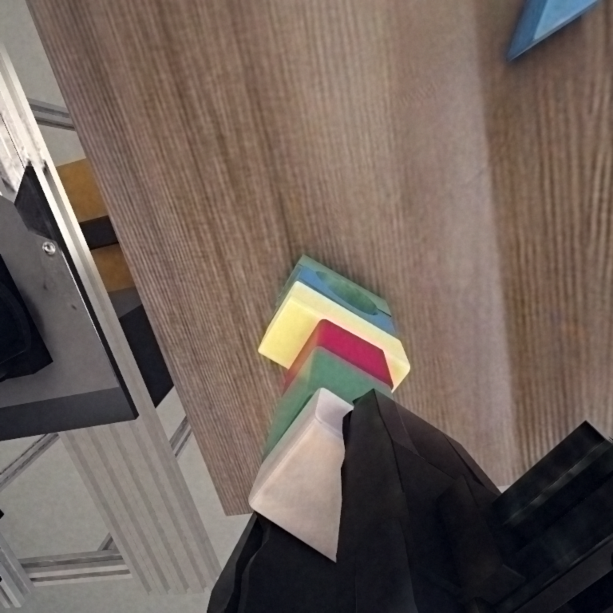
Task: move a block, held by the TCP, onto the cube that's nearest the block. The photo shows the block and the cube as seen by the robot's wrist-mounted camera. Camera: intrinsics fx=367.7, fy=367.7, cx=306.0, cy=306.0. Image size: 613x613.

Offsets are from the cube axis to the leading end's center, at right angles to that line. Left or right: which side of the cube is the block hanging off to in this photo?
right
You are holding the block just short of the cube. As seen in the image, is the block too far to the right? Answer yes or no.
Yes
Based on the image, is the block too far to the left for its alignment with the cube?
No
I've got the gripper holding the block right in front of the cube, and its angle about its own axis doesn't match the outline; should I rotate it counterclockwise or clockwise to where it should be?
Rotate it 1.9° counterclockwise.
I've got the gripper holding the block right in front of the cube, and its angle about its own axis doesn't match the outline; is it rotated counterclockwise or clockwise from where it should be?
It's rotated 1.9° clockwise from where it should be.
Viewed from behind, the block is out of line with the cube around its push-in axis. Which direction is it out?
Clockwise
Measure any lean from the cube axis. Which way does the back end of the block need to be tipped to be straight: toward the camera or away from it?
The back end needs to be tipped away from the camera.
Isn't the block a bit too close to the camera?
Yes
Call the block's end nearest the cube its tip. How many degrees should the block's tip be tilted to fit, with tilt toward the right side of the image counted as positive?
-3.6°
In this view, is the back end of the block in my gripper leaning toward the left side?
Yes
